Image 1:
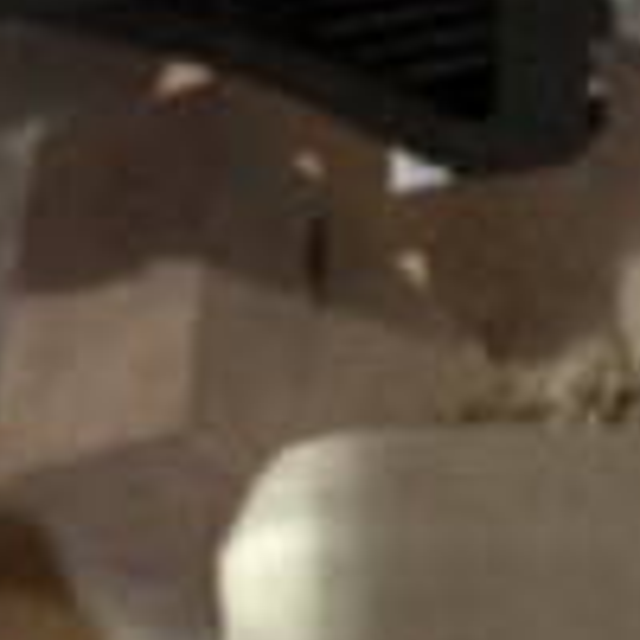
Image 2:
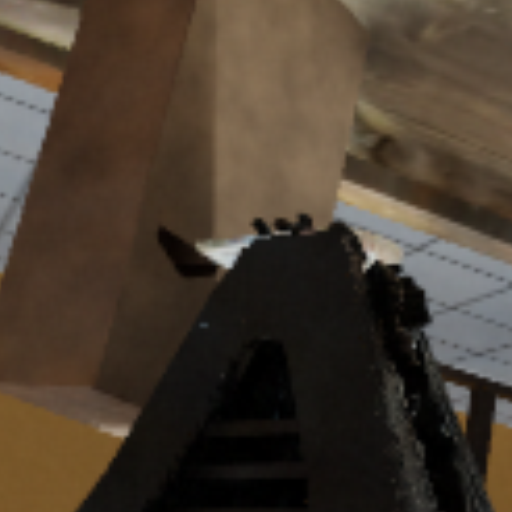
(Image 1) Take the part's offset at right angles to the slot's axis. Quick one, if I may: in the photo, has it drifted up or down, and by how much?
Up, 8 mm
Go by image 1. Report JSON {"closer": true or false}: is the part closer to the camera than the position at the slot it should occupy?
{"closer": false}
